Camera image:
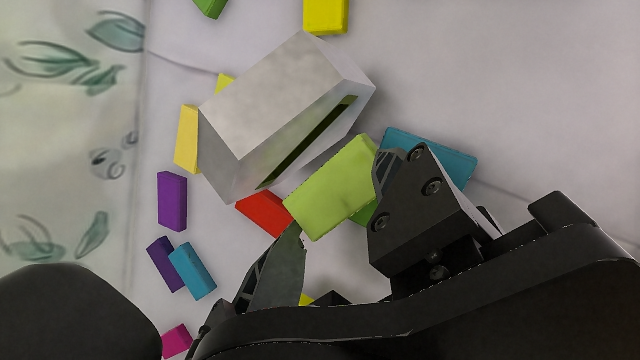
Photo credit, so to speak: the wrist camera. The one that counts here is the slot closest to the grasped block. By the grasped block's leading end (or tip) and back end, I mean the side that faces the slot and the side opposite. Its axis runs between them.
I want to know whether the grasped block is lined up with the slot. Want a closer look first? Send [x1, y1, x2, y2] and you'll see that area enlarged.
[220, 60, 390, 230]
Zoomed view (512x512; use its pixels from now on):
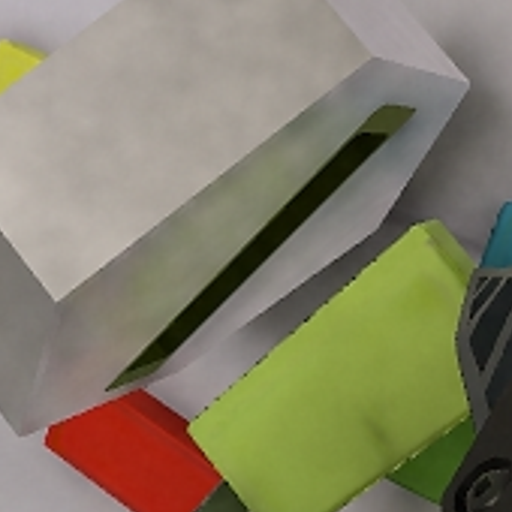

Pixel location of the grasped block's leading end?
[303, 326]

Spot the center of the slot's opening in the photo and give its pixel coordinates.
[250, 260]

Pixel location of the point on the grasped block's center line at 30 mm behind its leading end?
[405, 456]

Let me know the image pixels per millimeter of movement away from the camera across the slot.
1.3

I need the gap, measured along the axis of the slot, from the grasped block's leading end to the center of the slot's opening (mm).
15.3 mm

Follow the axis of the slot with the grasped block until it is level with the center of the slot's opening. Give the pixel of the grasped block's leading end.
[251, 263]

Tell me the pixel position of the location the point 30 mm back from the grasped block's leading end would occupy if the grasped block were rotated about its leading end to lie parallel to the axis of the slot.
[406, 455]

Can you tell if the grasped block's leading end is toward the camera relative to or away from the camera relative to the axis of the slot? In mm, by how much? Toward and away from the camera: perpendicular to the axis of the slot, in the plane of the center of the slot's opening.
Unclear from this view: somewhere between 0.0 mm and 11.0 mm away. A closer look or another angle would help.

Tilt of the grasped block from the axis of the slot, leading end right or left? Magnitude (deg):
0 deg
